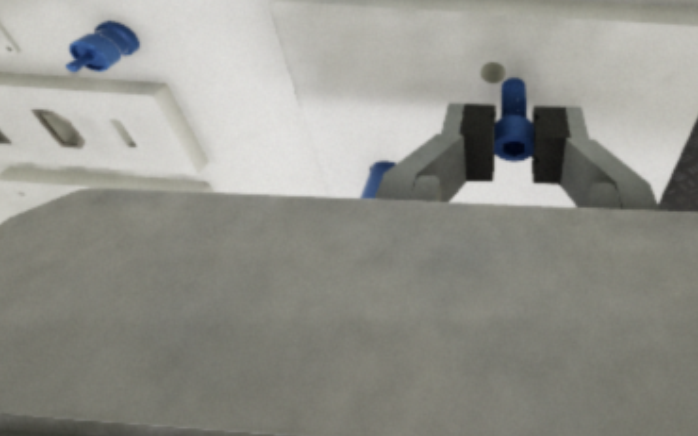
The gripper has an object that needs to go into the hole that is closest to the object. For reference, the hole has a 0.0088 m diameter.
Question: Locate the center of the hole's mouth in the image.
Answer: (493, 73)
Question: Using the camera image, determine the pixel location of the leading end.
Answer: (513, 85)
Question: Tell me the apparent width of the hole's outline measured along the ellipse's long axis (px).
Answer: 25
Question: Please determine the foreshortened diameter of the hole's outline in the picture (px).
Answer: 20
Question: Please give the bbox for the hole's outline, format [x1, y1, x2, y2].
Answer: [480, 62, 505, 83]
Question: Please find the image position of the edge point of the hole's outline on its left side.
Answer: (480, 72)
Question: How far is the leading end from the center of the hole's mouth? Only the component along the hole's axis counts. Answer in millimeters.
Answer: 4.8 mm
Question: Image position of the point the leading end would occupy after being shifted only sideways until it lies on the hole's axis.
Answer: (492, 81)
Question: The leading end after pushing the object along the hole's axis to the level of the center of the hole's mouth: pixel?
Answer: (513, 77)
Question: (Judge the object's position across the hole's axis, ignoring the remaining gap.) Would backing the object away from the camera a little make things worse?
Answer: Yes
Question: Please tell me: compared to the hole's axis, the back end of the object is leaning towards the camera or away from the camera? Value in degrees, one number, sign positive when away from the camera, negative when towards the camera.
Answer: 5
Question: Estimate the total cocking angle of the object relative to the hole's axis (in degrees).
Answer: 5
